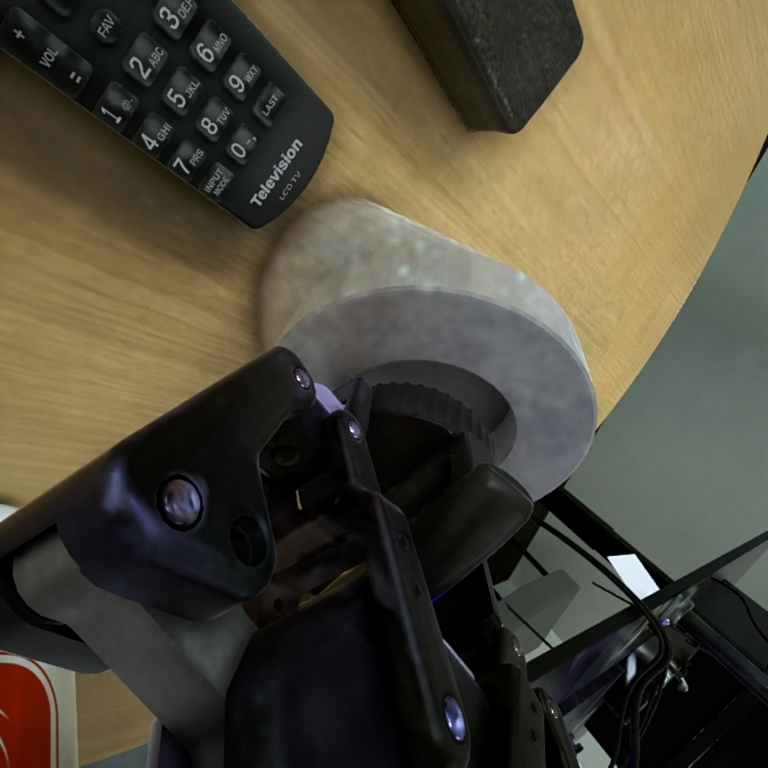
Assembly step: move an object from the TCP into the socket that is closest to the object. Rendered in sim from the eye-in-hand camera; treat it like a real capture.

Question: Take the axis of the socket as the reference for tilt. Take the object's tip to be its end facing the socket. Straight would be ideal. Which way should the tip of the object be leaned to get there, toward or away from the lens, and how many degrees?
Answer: Toward the lens, 16.3°
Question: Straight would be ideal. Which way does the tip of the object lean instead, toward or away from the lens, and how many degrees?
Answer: Away from the lens, 16.3°
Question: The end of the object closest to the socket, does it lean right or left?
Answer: It leans right.
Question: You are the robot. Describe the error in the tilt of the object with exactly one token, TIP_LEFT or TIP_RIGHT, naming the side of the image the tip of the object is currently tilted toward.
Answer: TIP_RIGHT
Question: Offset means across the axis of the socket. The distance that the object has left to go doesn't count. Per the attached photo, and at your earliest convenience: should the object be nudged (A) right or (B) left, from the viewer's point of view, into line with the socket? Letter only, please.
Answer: A
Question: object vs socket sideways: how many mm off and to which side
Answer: 5.0 mm, left
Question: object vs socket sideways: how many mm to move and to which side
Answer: 5.0 mm, right
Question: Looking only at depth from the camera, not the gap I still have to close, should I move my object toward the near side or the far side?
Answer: Toward the near side.
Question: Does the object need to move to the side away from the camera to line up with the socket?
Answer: No
